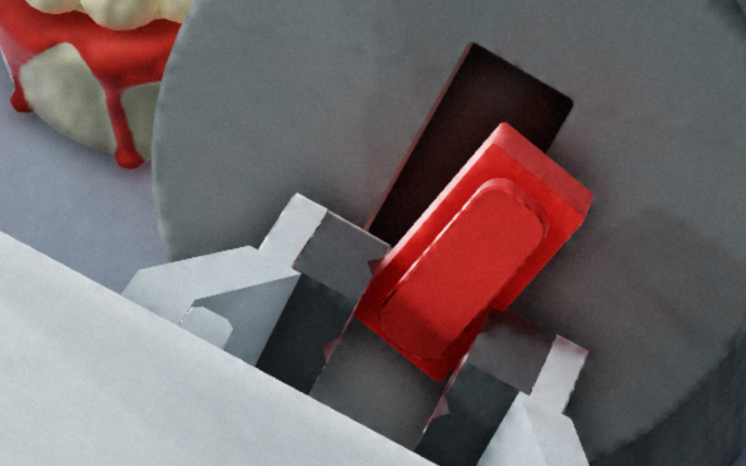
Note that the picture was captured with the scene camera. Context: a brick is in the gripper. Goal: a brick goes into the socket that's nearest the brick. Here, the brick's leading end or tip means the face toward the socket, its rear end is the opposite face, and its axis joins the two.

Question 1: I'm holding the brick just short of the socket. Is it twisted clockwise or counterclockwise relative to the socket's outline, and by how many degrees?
Clockwise, 11 degrees.
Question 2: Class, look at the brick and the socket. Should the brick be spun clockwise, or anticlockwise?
anticlockwise
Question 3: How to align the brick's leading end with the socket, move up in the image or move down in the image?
Up
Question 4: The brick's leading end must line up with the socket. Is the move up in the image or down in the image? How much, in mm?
8.8 mm up
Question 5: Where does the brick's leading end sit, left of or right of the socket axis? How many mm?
2.3 mm right
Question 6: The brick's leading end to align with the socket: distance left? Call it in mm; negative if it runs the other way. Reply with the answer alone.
2.3
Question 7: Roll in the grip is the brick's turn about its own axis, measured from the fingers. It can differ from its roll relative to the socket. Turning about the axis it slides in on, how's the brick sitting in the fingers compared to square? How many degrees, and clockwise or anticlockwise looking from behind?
12 degrees clockwise
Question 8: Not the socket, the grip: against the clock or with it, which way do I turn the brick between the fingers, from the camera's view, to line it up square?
against
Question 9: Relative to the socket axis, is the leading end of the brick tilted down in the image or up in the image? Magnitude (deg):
10 degrees up
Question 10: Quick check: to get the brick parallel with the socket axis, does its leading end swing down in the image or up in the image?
Down
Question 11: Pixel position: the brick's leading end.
(477, 241)
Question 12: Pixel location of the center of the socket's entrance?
(465, 171)
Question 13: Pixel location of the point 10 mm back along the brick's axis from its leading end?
(465, 265)
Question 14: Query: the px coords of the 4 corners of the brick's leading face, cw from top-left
(503, 119), (595, 195), (451, 359), (360, 286)
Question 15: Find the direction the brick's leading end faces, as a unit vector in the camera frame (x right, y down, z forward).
[0.11, -0.32, 0.94]
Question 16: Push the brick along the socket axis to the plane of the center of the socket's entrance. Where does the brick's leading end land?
(482, 235)
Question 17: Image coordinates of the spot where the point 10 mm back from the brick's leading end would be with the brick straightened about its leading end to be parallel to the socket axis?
(467, 252)
